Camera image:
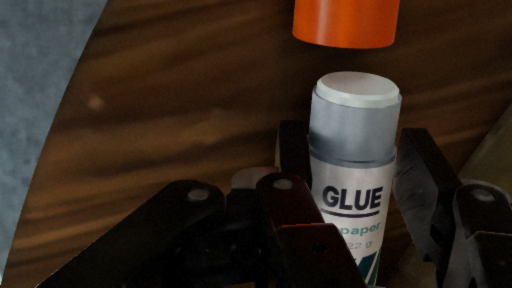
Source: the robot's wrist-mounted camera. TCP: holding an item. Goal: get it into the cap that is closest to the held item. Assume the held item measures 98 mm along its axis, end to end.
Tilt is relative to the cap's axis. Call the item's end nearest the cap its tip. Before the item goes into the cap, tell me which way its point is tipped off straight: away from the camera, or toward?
Toward
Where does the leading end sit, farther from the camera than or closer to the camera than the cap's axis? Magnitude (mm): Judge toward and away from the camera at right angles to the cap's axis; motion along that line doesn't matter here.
Closer, 1 mm
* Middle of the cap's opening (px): (342, 37)
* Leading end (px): (358, 82)
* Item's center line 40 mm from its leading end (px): (342, 208)
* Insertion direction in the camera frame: [0.05, -0.93, -0.36]
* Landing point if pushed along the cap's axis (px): (363, 39)
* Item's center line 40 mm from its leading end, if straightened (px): (342, 211)
